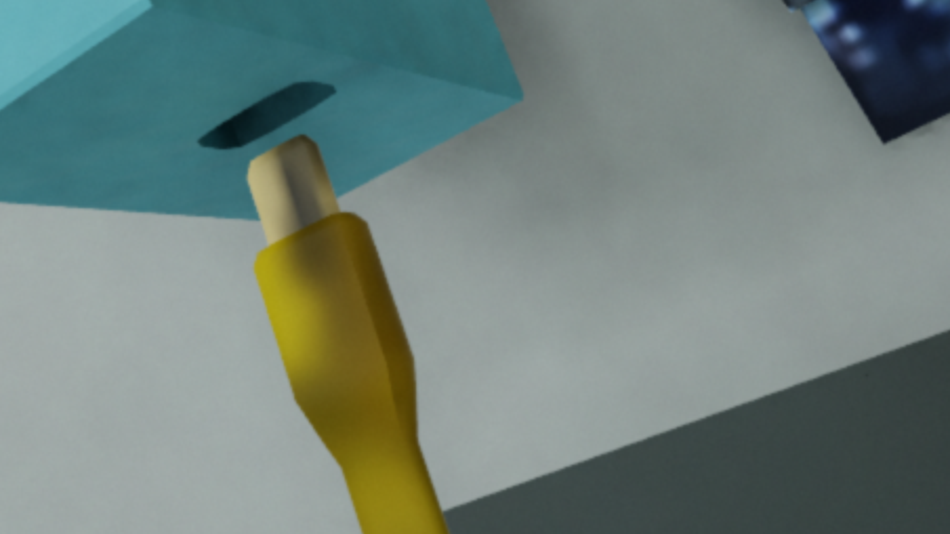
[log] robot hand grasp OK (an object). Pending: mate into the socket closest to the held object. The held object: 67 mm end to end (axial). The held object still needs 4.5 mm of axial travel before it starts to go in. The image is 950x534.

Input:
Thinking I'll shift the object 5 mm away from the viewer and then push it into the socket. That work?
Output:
Yes. It's already straight, so go ahead.
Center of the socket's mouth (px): (266, 116)
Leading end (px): (278, 149)
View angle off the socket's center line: 71°
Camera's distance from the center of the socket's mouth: 11.2 cm
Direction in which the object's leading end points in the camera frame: [-0.29, -0.91, 0.28]
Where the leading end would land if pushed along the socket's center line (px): (260, 96)
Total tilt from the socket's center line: 1°
